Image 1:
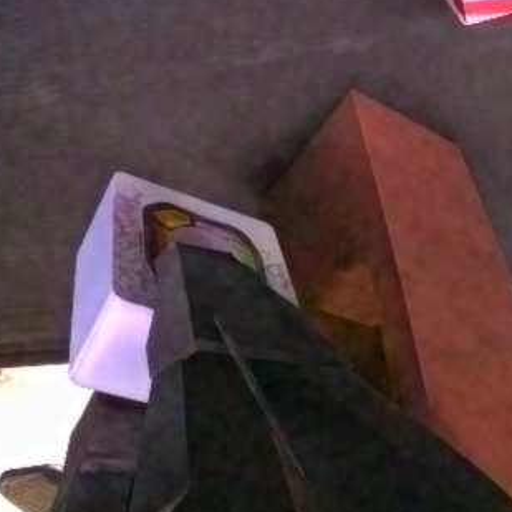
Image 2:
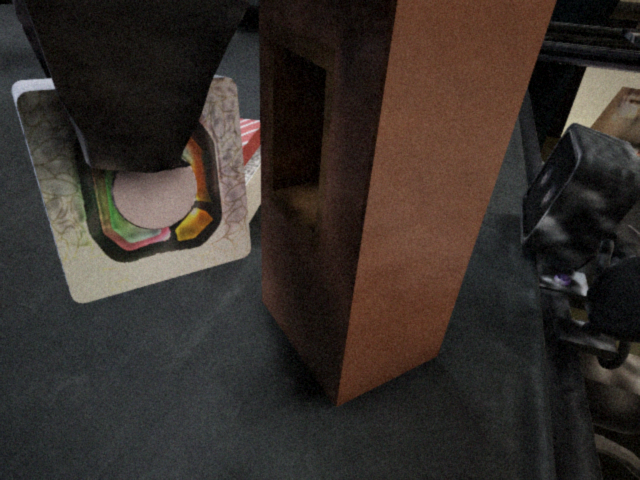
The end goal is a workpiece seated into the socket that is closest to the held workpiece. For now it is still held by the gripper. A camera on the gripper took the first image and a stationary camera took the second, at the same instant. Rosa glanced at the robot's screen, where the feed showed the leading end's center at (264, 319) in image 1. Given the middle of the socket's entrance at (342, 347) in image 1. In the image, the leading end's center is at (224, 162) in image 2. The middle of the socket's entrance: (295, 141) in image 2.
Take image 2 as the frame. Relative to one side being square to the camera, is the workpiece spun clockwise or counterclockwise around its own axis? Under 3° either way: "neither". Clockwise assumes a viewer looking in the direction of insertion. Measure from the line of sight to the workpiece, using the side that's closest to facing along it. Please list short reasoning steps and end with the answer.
Across its leading end, its midline runs from (215, 73) to (232, 238)
Square to the camera, that would run from (206, 75) to (241, 243)
So it's rolled about 16° clockwise
Answer: clockwise

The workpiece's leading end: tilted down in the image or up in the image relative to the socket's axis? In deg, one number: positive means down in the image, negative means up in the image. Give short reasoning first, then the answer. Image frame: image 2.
Leading end at (224, 162)
30 mm back along its center line: (81, 186)
If it were straight, that would be at (82, 189)
The difference has a component of 3.1 px up in the image
At about 5.18 px/mm, that's 3.1 / 5.18 = 0.6 mm
Its back end leans asin(0.6 / 30) = 1° that way, so its leading end points down in the image
Answer: +1

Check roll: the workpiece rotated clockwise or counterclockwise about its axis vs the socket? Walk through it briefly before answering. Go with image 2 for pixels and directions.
Across its leading end, its midline runs from (215, 73) to (232, 238)
Matched to the socket, that would run from (222, 76) to (226, 231)
So it's rolled about 12° counterclockwise
Answer: counterclockwise

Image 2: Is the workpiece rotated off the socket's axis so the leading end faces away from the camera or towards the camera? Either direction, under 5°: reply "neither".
neither
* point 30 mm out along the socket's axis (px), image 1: (218, 307)
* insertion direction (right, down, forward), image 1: [0.87, 0.39, 0.31]
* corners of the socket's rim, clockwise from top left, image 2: (273, 41), (327, 70), (315, 234), (272, 190)
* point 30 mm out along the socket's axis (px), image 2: (173, 163)
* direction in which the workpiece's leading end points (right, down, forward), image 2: [0.83, -0.24, 0.49]
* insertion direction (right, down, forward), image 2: [0.85, -0.26, 0.45]
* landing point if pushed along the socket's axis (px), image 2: (296, 148)
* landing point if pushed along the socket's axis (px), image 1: (338, 343)

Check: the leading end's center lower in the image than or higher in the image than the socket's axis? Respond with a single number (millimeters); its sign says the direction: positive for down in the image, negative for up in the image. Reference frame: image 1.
-0.5
